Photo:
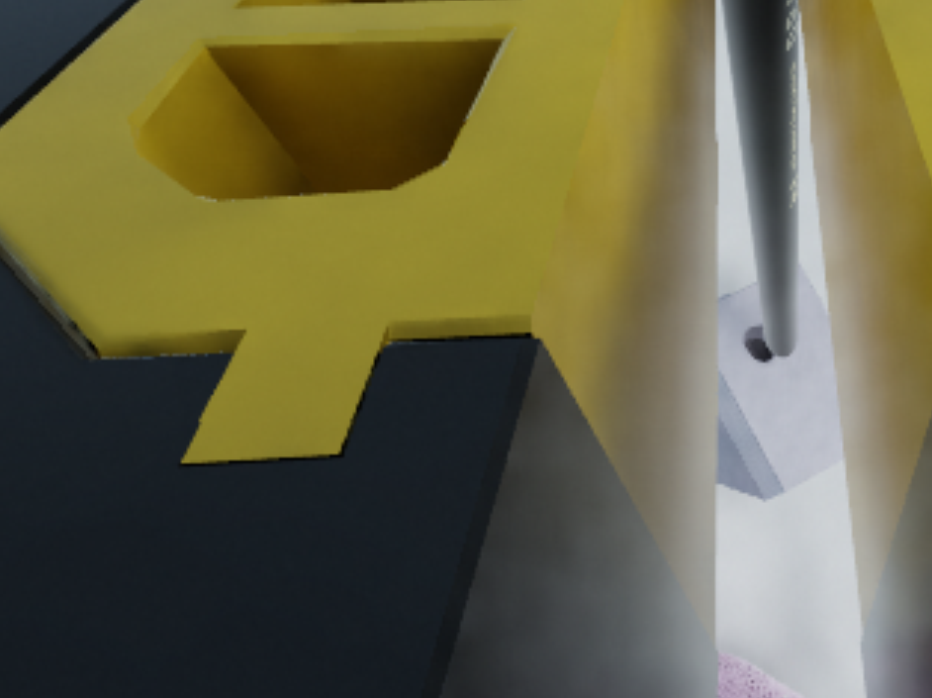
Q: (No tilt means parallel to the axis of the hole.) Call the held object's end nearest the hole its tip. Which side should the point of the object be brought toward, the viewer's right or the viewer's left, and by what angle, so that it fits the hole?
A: The viewer's left, 9.1°

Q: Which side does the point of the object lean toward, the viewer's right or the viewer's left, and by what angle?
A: The viewer's right, 9.1°

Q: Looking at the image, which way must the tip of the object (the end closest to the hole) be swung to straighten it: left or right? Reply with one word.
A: left

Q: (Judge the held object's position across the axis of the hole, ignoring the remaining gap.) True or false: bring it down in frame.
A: False

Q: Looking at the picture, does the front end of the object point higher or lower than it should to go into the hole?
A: lower

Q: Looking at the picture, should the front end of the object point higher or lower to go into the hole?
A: higher
